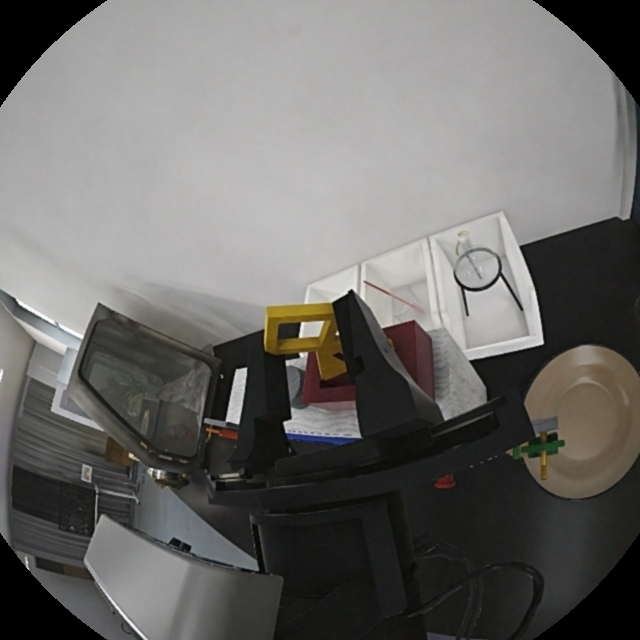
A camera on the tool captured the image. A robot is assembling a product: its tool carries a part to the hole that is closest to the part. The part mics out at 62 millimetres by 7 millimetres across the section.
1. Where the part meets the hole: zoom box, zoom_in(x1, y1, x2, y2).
zoom_in(190, 230, 440, 480)
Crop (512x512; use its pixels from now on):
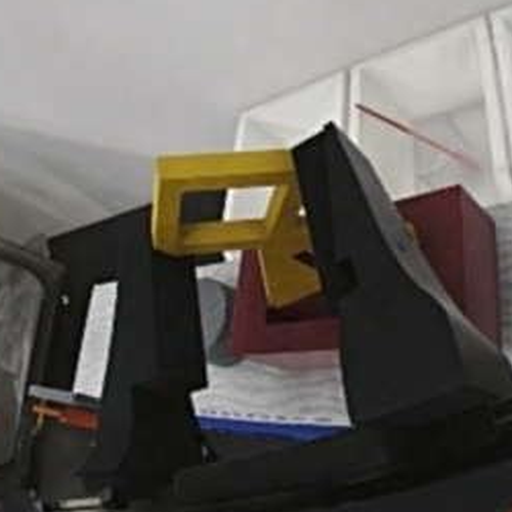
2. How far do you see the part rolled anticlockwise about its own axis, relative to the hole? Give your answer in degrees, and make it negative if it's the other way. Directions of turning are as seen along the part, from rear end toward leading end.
17.3
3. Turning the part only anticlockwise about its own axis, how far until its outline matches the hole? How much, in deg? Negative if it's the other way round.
-17.3
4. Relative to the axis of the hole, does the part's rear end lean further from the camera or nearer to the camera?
nearer
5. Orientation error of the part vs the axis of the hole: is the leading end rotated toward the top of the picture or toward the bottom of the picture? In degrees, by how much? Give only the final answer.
up, 0.4°
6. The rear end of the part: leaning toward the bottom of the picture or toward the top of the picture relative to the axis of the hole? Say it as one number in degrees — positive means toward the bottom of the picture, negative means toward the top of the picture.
0.4
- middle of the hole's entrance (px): (326, 309)
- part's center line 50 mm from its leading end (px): (271, 231)
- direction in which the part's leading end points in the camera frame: [0.55, 0.36, 0.75]
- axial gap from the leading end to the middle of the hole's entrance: 4.6 mm
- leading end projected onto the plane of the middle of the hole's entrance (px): (351, 274)
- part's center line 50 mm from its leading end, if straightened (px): (254, 222)
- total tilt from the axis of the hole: 9.4°
